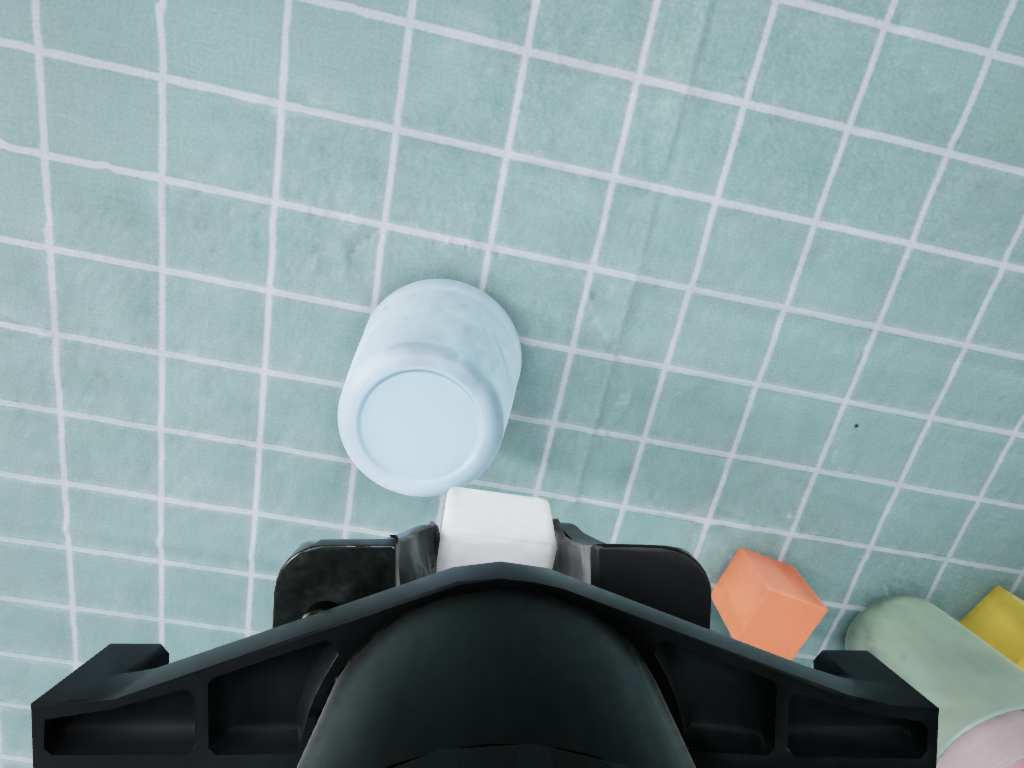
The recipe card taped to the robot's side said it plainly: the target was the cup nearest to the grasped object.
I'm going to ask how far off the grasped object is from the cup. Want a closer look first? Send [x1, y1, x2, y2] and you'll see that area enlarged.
[230, 240, 700, 710]
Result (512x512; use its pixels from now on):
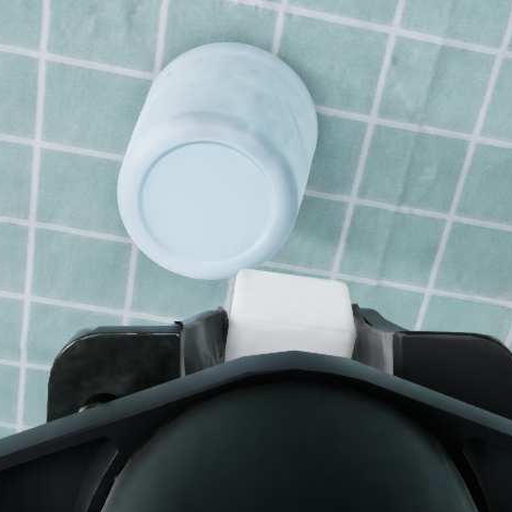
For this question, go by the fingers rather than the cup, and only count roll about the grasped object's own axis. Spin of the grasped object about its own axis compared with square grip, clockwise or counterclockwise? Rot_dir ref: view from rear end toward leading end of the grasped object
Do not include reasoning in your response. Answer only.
Clockwise
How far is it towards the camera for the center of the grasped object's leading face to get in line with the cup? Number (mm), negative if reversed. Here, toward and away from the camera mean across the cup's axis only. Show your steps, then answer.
Leading end at (285, 320), cup at (207, 204)
Gap along the axis ≈ 14.8 mm
Pushed straight on, it lands at (285, 294)
Its miss has a component of 79.6 px farther from the camera
Scale that way ≈ 2.79 px/mm
Offset = 79.6 / 2.79 = 28.5 mm
=> 28.5
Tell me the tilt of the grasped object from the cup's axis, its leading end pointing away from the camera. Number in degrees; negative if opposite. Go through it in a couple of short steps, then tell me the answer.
If it were straight, the grasped object would be seen about 34° from end-on
It's seen about 34° from end-on
Its rear end leans 34 - 34 = 0°
=> 0
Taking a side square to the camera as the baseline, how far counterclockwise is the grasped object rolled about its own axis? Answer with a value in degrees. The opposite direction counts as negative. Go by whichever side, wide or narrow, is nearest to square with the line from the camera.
-9
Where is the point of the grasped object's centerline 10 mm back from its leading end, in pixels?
(285, 340)
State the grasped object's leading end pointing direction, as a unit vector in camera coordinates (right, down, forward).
[-0.03, -0.33, 0.94]
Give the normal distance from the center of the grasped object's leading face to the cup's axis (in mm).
40.5
